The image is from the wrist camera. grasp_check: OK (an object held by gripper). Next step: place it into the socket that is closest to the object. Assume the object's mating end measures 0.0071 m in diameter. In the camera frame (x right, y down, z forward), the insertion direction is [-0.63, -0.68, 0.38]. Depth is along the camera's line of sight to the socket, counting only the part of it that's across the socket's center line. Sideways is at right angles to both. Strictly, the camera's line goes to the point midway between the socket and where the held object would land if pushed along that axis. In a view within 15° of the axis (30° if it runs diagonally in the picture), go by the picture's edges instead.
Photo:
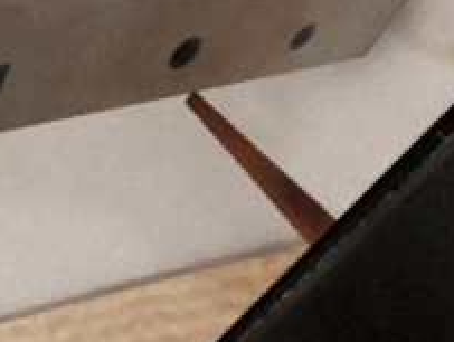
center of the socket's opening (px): (185, 53)
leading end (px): (188, 95)
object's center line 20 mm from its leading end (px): (257, 166)
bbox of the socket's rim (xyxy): [169, 36, 202, 69]
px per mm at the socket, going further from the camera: 2.2
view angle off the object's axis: 77 degrees
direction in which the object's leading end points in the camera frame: [-0.68, -0.70, 0.22]
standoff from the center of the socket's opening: 0.53 cm
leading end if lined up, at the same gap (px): (202, 70)
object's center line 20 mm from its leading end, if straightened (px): (253, 165)
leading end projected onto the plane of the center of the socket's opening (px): (172, 78)

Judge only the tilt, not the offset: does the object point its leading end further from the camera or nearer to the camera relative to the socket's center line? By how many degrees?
10 degrees nearer

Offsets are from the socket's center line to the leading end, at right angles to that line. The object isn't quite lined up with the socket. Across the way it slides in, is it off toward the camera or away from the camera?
away

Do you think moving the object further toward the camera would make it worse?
No

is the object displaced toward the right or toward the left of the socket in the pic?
toward the left

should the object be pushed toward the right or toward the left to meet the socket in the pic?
toward the right
